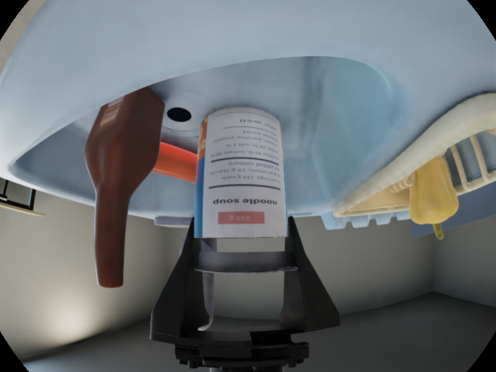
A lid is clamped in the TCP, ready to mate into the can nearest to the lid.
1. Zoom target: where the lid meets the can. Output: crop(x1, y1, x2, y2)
crop(160, 140, 350, 330)
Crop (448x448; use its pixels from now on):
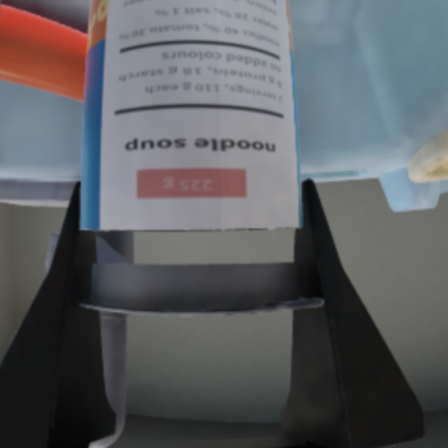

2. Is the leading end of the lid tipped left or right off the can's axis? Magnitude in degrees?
0°

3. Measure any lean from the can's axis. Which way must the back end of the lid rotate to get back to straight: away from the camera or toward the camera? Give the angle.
Away from the camera, 5°

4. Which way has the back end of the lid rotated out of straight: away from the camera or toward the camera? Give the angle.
Toward the camera, 5°
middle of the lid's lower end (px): (194, 265)
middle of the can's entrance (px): (191, 230)
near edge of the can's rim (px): (190, 229)
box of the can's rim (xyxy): [83, 227, 299, 231]
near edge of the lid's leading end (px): (195, 263)
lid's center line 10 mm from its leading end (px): (195, 299)
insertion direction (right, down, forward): [-0.02, -0.96, 0.27]
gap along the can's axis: 0.010 m
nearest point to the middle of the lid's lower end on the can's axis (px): (191, 267)
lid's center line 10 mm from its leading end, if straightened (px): (195, 299)
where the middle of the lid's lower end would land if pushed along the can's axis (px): (194, 230)
